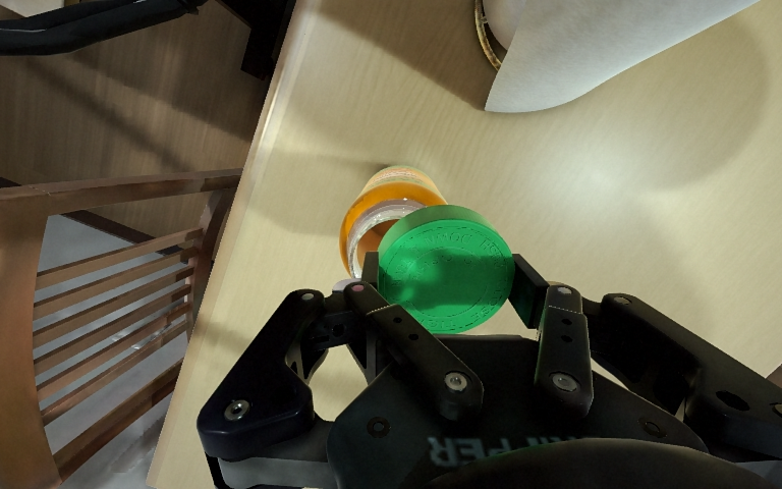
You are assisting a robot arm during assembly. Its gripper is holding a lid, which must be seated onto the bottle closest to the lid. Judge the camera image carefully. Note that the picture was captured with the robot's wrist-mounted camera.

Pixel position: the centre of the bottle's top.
(399, 265)
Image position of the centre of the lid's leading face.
(439, 265)
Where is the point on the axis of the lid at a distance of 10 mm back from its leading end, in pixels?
(442, 275)
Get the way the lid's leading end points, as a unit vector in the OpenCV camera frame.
[-0.03, -0.46, 0.89]
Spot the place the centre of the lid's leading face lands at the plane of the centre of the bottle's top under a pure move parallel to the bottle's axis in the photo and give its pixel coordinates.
(435, 254)
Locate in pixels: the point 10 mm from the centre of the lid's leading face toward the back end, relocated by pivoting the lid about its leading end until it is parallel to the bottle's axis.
(441, 272)
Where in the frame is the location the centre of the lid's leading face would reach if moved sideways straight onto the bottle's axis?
(399, 276)
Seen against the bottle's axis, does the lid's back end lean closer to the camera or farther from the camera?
Farther
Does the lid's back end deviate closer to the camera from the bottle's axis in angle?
No
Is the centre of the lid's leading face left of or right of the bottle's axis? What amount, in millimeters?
23 mm right
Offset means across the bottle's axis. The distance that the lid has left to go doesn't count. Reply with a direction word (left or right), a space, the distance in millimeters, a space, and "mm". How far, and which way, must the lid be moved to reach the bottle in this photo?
left 23 mm
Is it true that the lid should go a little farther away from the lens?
Yes
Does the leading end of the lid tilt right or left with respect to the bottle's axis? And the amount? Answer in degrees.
1° left
